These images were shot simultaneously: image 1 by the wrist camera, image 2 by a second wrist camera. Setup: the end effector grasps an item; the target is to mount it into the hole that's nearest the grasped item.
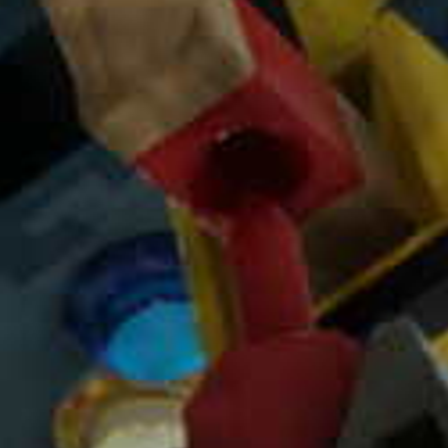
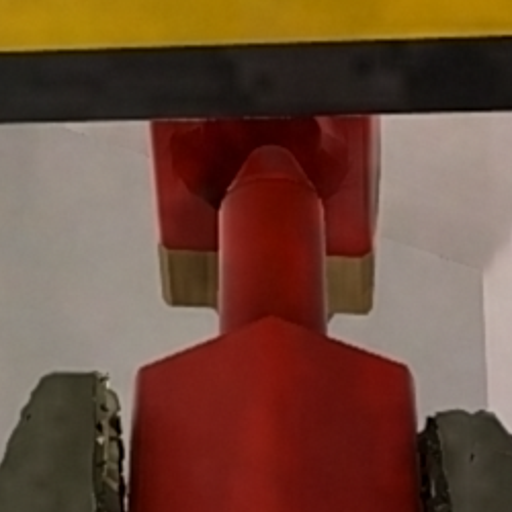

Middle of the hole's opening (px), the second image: [259, 155]
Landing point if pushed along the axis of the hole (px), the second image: [273, 136]
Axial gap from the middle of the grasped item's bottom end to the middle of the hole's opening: 2.2 mm
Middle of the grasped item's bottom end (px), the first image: [255, 203]
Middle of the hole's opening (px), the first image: [249, 173]
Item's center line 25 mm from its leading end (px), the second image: [274, 446]
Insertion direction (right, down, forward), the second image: [0.13, -0.66, 0.74]
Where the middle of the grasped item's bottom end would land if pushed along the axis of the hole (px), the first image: [251, 187]
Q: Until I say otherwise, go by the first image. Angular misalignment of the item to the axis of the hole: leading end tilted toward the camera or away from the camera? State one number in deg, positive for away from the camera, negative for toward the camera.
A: -1.0
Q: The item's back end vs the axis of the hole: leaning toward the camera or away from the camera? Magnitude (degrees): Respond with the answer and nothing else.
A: Away, 1.0 degrees
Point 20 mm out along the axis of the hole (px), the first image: [294, 328]
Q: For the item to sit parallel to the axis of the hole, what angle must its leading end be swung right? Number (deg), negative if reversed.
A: -4.8
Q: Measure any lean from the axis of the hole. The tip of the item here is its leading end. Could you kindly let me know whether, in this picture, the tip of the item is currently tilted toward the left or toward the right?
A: The tip is tilted toward the right.
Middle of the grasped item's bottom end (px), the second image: [270, 158]
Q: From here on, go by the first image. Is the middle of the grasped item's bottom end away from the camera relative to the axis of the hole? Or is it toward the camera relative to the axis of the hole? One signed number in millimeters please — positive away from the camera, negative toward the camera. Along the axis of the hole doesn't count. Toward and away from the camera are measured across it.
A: 2.1
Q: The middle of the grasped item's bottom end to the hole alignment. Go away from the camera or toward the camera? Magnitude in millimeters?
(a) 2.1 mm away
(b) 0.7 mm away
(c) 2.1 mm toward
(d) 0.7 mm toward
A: c
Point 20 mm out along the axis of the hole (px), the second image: [234, 370]
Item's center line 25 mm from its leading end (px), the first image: [292, 417]
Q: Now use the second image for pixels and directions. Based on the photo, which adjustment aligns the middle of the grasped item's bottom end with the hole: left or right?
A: Left
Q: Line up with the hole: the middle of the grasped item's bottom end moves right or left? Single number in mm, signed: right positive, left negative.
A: -0.8
